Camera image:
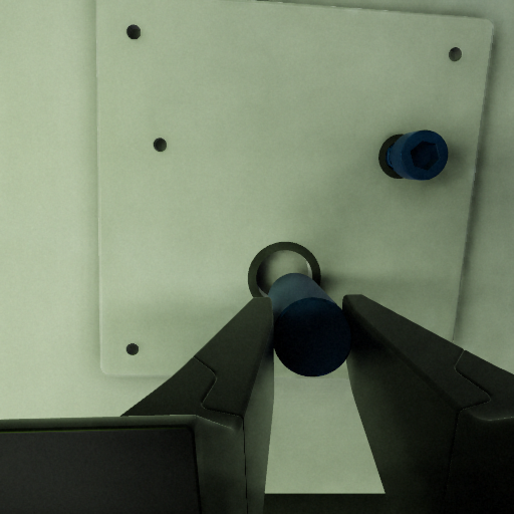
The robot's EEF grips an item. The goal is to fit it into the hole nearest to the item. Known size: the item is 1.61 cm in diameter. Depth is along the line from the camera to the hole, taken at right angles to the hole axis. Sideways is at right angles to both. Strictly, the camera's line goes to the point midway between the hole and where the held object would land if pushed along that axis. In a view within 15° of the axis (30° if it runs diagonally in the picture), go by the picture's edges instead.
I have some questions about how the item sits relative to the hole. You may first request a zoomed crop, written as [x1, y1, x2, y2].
[180, 230, 410, 460]
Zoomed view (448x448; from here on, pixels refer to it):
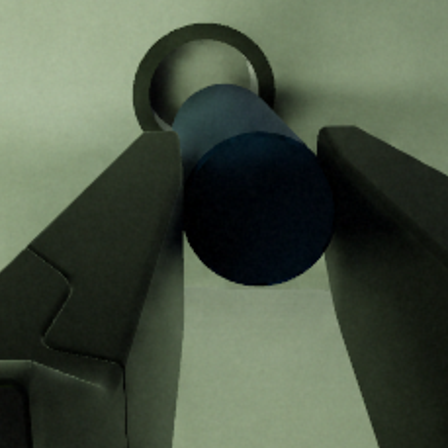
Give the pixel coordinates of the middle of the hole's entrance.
[204, 93]
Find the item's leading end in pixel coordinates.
[223, 135]
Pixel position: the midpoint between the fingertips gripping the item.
[233, 172]
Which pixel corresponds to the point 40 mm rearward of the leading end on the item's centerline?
[250, 191]
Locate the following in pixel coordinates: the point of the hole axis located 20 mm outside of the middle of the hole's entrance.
[222, 128]
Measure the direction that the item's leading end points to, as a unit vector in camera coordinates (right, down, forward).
[0.00, -0.07, 1.00]
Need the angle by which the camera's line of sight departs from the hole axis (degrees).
15°
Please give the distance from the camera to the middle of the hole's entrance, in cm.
14.7 cm
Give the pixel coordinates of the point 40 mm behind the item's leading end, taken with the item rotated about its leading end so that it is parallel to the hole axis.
[274, 233]
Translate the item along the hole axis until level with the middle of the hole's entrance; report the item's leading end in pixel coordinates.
[221, 130]
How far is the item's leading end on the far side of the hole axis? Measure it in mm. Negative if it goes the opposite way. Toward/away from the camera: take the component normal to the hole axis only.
+7
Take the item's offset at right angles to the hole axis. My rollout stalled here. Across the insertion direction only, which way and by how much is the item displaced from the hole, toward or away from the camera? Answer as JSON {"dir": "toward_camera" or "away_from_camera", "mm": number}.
{"dir": "away_from_camera", "mm": 7}
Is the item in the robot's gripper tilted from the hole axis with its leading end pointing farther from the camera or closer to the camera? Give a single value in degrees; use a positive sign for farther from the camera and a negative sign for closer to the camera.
+8
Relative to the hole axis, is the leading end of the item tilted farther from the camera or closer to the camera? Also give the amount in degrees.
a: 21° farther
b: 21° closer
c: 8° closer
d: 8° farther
d
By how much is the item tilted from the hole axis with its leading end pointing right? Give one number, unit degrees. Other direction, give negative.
0
